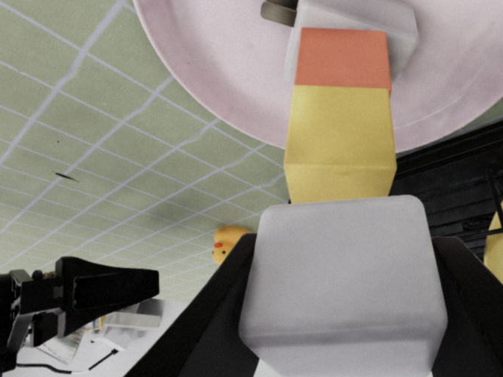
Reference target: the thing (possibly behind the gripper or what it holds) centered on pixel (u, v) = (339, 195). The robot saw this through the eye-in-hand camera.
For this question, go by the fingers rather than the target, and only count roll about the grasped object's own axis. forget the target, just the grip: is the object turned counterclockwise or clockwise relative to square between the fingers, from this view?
counterclockwise
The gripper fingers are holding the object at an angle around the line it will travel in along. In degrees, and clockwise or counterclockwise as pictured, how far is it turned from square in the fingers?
8 degrees, counterclockwise
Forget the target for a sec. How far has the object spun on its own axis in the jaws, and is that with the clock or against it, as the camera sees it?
8 degrees against the clock
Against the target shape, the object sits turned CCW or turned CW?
CCW
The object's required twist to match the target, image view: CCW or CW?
CW
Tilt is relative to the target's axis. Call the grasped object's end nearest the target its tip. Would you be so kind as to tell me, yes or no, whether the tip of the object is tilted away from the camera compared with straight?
Yes
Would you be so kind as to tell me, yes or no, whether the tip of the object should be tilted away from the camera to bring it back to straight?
No
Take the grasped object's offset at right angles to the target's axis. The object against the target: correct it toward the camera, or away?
away
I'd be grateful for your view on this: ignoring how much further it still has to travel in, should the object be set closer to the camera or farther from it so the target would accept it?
farther
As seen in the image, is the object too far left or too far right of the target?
Too far right
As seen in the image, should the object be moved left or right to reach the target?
Left
